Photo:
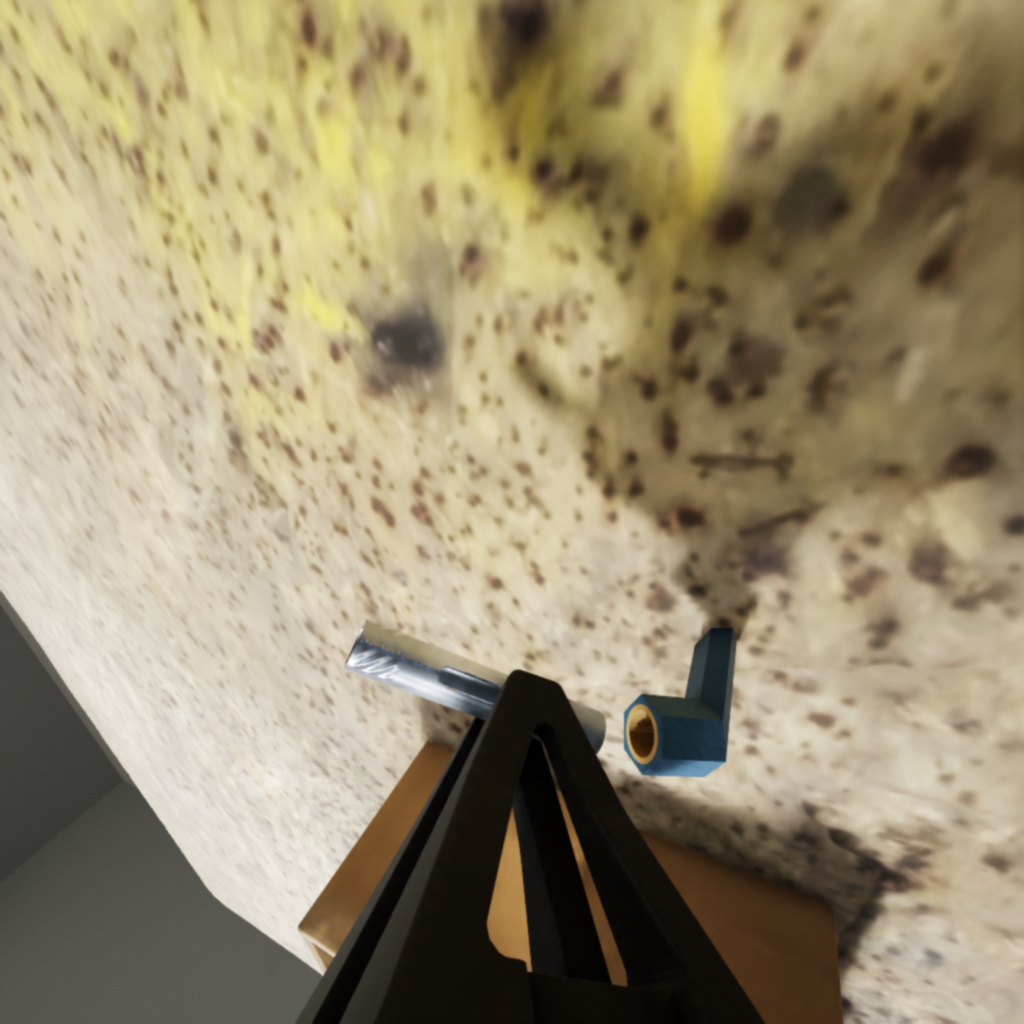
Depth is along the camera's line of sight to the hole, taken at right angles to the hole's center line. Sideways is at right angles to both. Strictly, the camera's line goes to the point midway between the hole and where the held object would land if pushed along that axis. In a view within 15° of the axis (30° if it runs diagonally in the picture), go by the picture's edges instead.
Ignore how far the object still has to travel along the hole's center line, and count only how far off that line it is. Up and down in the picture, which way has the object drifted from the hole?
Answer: Down

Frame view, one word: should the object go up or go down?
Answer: up

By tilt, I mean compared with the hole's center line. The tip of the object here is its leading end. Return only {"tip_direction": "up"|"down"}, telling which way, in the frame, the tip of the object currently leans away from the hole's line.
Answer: {"tip_direction": "down"}

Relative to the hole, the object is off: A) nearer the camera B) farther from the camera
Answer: A
